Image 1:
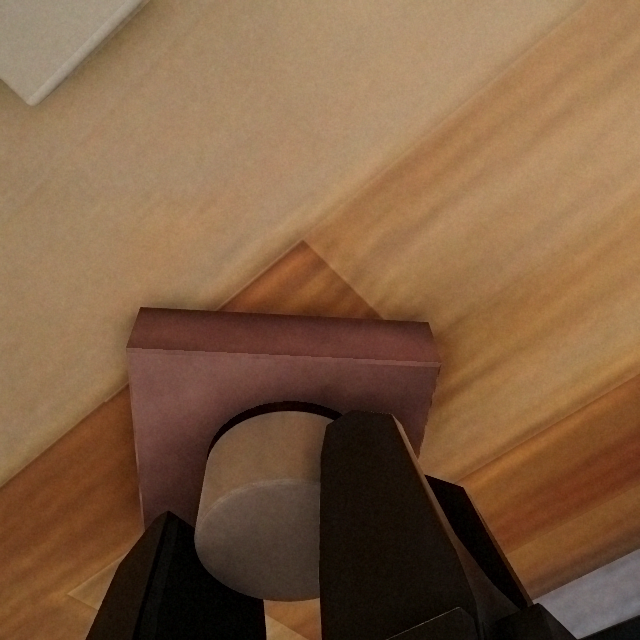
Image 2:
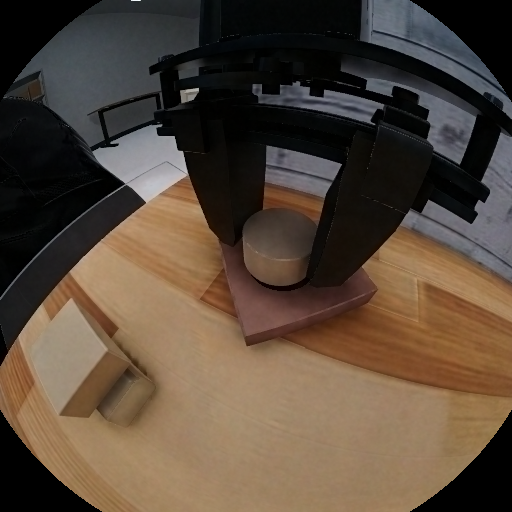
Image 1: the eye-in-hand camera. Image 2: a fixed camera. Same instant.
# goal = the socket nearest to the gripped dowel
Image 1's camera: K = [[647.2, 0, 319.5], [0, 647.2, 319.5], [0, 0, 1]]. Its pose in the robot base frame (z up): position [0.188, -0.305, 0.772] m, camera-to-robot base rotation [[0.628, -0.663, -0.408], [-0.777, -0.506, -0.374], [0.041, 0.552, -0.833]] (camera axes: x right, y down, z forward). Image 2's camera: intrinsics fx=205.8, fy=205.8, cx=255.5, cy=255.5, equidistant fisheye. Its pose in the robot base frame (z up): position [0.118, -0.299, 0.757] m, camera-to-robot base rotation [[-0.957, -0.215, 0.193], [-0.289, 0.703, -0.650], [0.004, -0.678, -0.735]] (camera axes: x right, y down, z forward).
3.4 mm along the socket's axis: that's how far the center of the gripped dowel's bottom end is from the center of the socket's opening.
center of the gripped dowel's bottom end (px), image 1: (290, 472)
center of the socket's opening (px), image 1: (289, 463)
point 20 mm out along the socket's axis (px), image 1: (289, 567)
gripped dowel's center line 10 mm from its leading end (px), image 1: (288, 521)
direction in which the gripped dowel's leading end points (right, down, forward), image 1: [-0.02, -0.54, 0.84]
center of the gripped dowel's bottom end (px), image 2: (278, 257)
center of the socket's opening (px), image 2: (281, 262)
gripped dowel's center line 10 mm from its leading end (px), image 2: (280, 239)
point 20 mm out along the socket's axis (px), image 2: (286, 223)
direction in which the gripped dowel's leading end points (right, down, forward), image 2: [0.00, 0.66, 0.75]
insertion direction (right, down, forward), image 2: [0.00, 0.68, 0.74]
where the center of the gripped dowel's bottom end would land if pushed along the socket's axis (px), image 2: (277, 263)
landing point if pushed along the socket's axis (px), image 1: (290, 457)
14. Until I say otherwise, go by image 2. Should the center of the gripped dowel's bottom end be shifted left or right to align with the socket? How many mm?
right, 1 mm
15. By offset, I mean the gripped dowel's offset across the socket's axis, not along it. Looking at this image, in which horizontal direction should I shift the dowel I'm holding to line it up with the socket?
To the right.
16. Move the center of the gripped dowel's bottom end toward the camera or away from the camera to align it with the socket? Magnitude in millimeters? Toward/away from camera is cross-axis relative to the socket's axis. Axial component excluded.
away, 1 mm
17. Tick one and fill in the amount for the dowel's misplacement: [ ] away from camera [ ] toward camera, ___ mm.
Toward camera, 1 mm
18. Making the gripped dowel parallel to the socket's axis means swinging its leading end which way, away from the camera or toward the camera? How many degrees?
toward, 1.4°
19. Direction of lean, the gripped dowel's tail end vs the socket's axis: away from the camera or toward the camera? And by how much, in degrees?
toward, 1.4°
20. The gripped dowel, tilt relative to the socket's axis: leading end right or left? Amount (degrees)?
0.0°
